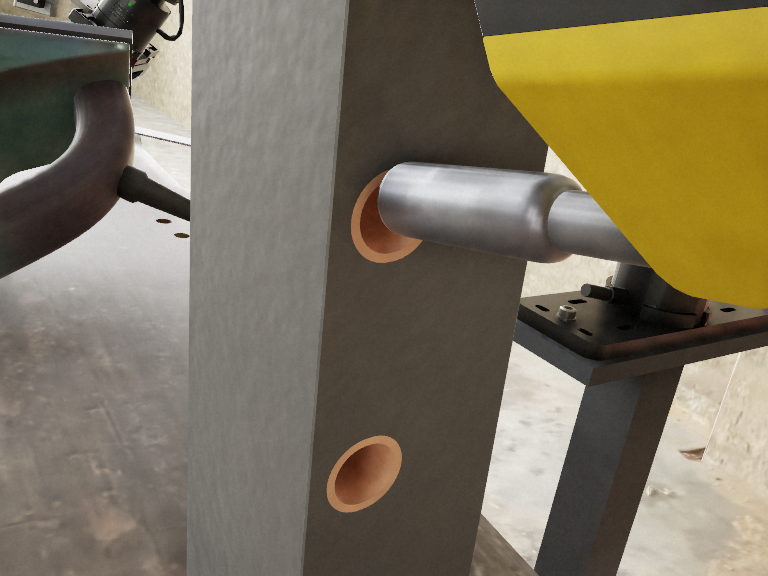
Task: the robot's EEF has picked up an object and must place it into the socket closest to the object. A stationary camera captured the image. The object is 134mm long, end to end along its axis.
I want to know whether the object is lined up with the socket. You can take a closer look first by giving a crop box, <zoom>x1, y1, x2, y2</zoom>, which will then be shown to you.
<zoom>350, 110, 660, 420</zoom>
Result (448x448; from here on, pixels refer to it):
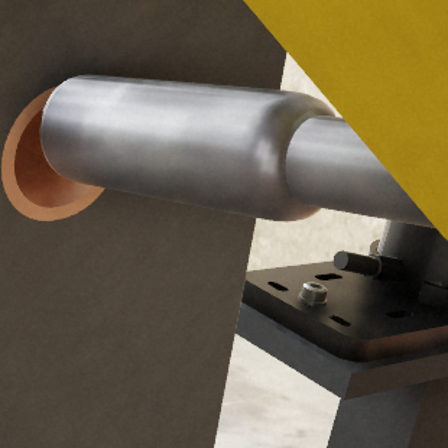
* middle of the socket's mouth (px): (64, 152)
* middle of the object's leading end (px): (79, 128)
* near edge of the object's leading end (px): (40, 108)
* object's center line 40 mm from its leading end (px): (323, 160)
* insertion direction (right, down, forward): [-0.58, -0.38, 0.73]
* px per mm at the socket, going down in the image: 7.6
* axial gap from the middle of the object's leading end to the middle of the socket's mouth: 2.2 mm
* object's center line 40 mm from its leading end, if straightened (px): (305, 242)
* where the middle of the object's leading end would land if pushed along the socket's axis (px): (69, 123)
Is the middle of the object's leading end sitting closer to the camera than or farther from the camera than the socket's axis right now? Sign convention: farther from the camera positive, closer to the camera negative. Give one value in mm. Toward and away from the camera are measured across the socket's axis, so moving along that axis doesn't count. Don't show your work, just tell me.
-1.7
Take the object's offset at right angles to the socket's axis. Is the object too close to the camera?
Yes.
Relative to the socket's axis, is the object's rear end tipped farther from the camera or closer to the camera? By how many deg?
closer, 4°
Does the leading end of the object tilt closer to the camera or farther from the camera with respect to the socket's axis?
farther
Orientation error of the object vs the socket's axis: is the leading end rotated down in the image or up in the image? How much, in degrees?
down, 12°
